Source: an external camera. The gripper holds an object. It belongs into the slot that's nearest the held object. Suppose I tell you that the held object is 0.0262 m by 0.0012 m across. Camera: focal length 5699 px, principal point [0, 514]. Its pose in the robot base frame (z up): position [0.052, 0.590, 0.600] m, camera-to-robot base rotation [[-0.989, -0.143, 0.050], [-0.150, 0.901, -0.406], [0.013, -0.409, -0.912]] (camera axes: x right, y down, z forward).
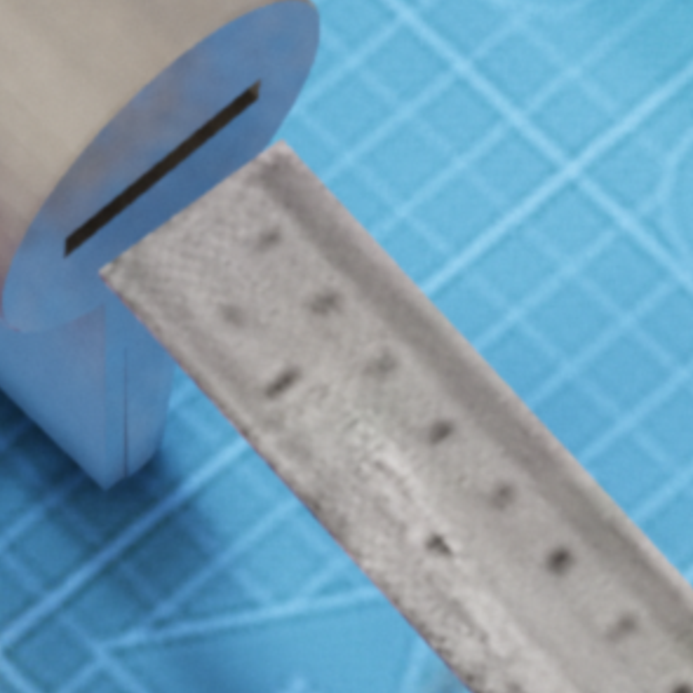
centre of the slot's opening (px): [162, 168]
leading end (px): [190, 206]
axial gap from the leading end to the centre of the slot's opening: 6 mm
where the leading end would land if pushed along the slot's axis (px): [155, 173]
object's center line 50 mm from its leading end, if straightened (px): [508, 510]
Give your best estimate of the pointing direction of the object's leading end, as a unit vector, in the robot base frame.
[0.73, -0.68, 0.00]
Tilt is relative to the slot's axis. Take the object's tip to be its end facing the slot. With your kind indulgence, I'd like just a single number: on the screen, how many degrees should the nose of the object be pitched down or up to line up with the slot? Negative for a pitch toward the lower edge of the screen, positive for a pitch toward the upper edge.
-4°
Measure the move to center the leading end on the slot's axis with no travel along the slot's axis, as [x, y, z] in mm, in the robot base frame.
[-0.7, -0.8, -0.1]
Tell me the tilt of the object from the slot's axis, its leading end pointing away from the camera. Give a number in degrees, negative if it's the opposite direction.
+2
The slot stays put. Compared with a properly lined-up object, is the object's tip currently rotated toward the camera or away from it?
The tip is rotated 2° away from the camera.
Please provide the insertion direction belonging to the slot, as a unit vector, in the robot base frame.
[0.78, -0.62, 0.00]
